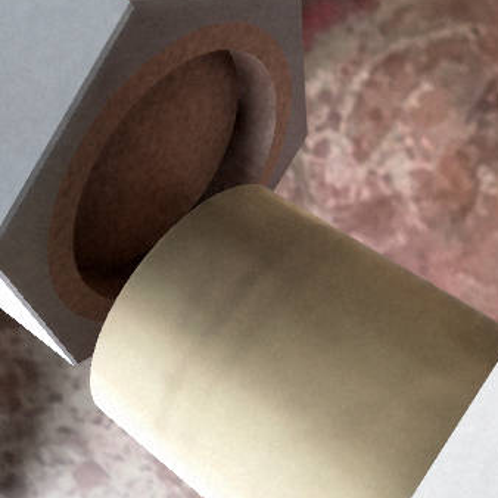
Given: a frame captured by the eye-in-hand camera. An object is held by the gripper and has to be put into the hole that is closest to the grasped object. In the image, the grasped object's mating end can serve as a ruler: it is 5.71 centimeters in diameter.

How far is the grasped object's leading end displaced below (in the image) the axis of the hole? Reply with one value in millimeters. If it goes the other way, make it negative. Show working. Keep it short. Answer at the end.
Leading end at [192, 298], hole at [187, 181]
Gap along the axis ≈ 13.5 mm
Pushed straight in, it lands at [144, 265]
Its miss has a component of 92.7 px toward the bottom of the picture
Scale that way ≈ 4.77 px/mm
Offset = 92.7 / 4.77 = 19.4 mm
Answer: 19.4
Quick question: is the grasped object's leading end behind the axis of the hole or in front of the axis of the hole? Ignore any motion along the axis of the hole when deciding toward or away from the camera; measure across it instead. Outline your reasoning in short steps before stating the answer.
Leading end at [192, 298], hole at [187, 181]
Gap along the axis ≈ 13.5 mm
Pushed straight in, it lands at [144, 265]
Its miss has a component of 15.7 px away from the viewer
Scale that way ≈ 2.43 px/mm
Offset = 15.7 / 2.43 = 6.5 mm
Answer: behind
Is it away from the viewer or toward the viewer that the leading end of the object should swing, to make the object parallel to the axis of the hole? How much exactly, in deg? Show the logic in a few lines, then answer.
Leading end at [192, 298]
50 mm back along its center line: [388, 437]
If it were straight, that would be at [387, 438]
The difference has a component of 0.9 px away from the viewer
At about 0.67 px/mm, that's 0.9 / 0.67 = 1.3 mm
Its back end leans asin(1.3 / 50) = 1° that way, so its leading end points toward the viewer
Answer: away, 1°
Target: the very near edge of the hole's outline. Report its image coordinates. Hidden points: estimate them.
[118, 121]
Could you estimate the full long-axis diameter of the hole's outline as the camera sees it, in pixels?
284 px
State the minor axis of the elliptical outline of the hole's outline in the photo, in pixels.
151 px
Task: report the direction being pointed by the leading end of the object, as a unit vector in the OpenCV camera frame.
[-0.82, -0.53, 0.22]
